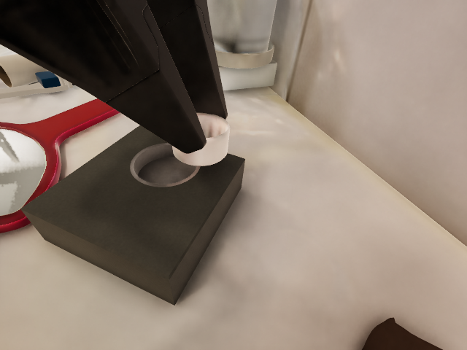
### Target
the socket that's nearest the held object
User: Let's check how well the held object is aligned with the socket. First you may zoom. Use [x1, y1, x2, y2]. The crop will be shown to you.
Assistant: [70, 60, 320, 310]
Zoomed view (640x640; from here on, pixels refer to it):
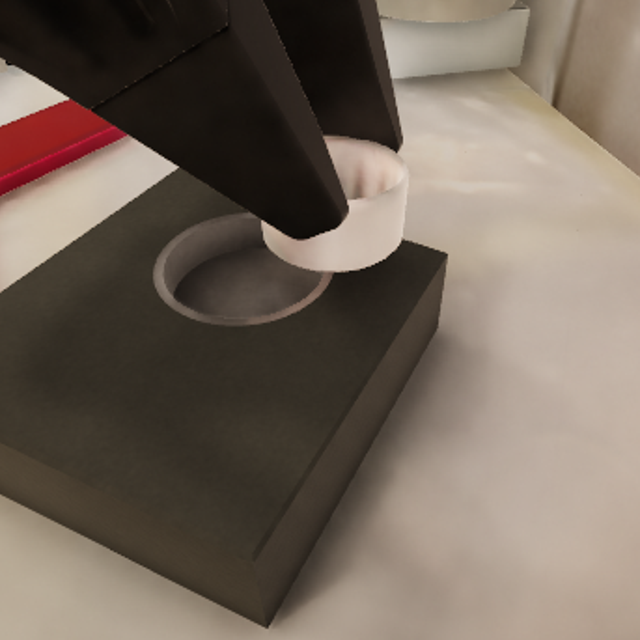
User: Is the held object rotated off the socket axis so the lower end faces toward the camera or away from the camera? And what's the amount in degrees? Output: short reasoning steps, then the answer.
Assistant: If it were straight, the held object would be seen about 53° from end-on
It's seen about 58° from end-on
Its upper end leans 58 - 53 = 5° away from the camera, so its lower end points toward the camera
Answer: Toward, 5 degrees
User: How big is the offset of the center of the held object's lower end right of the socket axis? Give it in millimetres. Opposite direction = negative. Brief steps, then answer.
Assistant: Lower end at (334, 234), socket at (246, 263)
Gap along the axis ≈ 10.0 mm
Pushed straight in, it lands at (334, 273)
Its miss has a component of 87.1 px right
Scale that way ≈ 4.87 px/mm
Offset = 87.1 / 4.87 = 17.9 mm
Answer: 17.9
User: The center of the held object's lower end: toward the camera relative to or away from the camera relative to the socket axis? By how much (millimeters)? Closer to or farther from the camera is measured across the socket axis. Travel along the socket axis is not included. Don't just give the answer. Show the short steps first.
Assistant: Lower end at (334, 234), socket at (246, 263)
Gap along the axis ≈ 10.0 mm
Pushed straight in, it lands at (334, 273)
Its miss has a component of 15.3 px toward the camera
Scale that way ≈ 3.07 px/mm
Offset = 15.3 / 3.07 = 5.0 mm
Answer: Toward, 5.0 mm
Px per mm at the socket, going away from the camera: 3.0
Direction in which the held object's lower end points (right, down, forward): [-0.06, 0.80, 0.60]
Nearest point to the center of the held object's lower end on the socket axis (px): (241, 224)
